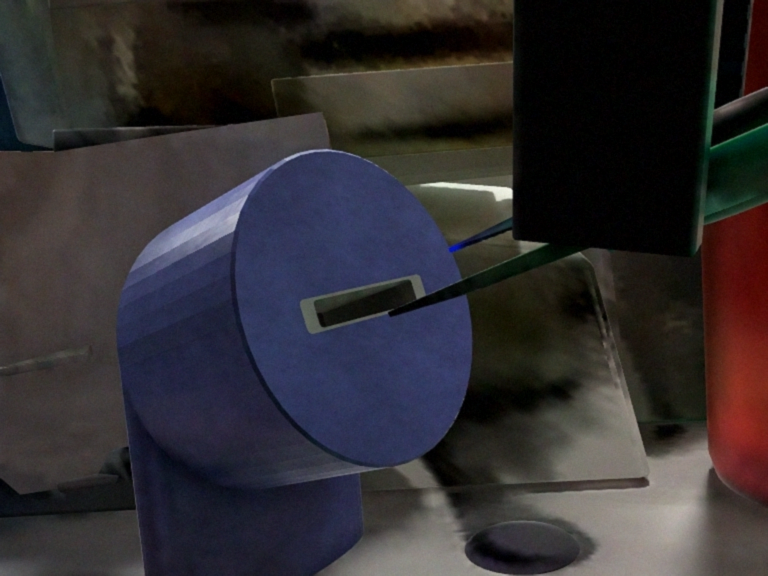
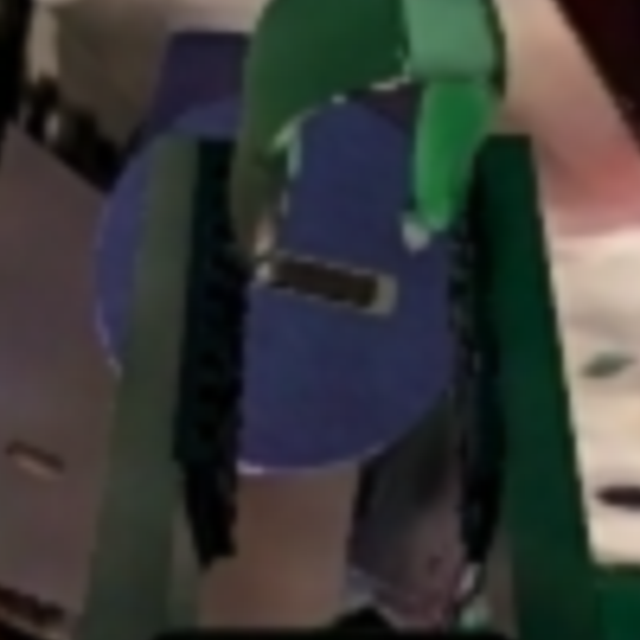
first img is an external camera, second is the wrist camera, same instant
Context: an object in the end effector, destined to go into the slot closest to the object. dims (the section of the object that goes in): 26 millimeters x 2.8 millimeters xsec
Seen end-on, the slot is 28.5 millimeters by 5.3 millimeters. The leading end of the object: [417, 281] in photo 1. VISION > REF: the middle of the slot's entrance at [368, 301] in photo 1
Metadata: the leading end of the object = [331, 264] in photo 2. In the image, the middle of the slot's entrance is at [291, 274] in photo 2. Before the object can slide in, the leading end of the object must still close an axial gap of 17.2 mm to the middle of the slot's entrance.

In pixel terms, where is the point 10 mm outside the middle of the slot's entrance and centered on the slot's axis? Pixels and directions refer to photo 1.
[404, 288]

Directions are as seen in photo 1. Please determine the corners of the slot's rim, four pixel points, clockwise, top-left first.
[312, 300], [410, 278], [417, 302], [320, 328]

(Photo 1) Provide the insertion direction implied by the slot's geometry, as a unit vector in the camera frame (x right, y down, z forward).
[-0.70, 0.26, 0.67]

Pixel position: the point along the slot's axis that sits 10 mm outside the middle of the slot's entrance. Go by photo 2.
[297, 264]

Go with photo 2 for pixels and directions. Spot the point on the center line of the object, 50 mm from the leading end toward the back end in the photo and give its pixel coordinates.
[346, 203]

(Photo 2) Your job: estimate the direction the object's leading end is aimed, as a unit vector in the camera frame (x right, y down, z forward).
[-0.02, 0.14, 0.99]

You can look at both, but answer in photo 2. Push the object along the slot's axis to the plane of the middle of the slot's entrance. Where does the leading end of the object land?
[317, 280]

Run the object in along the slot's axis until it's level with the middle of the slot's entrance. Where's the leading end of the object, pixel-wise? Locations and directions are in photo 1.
[353, 305]

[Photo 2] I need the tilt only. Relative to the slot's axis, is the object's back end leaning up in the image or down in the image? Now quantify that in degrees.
Down, 1°

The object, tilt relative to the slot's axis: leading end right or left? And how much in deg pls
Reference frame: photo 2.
Right, 6°

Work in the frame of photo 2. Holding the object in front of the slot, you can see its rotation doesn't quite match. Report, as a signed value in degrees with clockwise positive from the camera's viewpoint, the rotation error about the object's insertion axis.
-21 degrees

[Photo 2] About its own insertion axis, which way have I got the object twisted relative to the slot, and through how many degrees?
Counterclockwise, through 21 degrees.

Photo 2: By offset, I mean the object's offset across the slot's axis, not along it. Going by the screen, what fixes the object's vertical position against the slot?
Bring it higher

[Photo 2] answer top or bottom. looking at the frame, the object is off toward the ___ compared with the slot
bottom

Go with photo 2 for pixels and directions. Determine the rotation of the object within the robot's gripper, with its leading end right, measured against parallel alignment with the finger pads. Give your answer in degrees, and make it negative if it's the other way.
-3
